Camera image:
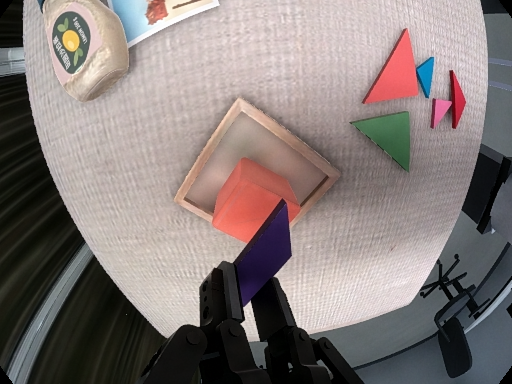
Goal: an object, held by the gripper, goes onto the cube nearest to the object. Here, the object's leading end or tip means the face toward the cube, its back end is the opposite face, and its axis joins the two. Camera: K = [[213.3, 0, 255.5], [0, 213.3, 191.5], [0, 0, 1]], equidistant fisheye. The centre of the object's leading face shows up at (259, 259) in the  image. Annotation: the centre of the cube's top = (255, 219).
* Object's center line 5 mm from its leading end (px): (261, 264)
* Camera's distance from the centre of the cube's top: 16.4 cm
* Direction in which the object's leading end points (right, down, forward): [-0.23, -0.41, 0.88]
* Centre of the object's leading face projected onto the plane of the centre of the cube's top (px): (255, 213)
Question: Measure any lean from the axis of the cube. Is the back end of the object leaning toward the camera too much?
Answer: Yes
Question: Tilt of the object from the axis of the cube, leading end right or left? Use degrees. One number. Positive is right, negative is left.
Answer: -12
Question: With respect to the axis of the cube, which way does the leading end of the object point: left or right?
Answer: Left
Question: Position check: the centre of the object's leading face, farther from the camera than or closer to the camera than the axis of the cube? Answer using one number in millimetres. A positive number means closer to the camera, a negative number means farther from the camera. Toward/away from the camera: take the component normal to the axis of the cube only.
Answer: +5.8
